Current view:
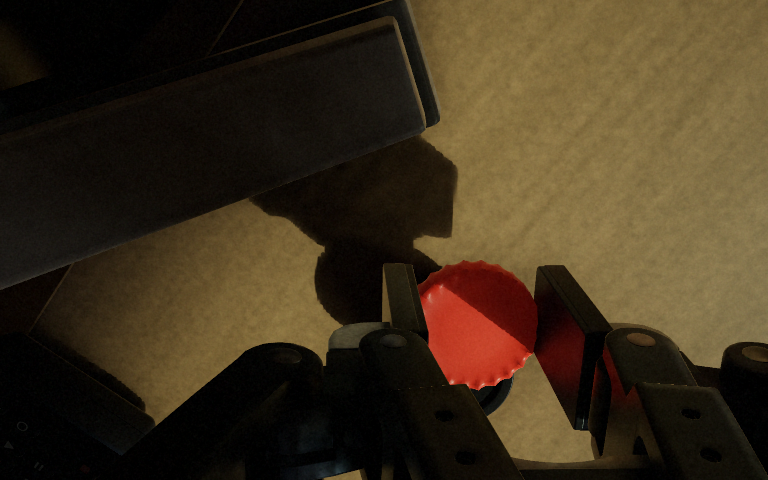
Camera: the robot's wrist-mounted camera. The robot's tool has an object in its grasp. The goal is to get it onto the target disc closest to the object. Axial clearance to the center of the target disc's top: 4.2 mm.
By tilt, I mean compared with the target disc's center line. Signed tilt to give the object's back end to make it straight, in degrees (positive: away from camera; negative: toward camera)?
+2°
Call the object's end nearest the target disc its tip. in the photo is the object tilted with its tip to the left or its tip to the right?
left
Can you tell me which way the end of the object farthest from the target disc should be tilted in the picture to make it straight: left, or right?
Left
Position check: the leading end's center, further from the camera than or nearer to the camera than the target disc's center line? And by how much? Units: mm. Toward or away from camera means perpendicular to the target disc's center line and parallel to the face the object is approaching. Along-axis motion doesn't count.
Nearer, 18 mm
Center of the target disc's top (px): (451, 374)
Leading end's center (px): (468, 320)
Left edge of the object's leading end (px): (403, 325)
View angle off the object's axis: 28 deg
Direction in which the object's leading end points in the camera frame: [-0.05, -0.34, 0.94]
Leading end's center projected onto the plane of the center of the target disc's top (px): (468, 312)
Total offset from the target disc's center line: 19 mm
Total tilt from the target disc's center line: 8 deg
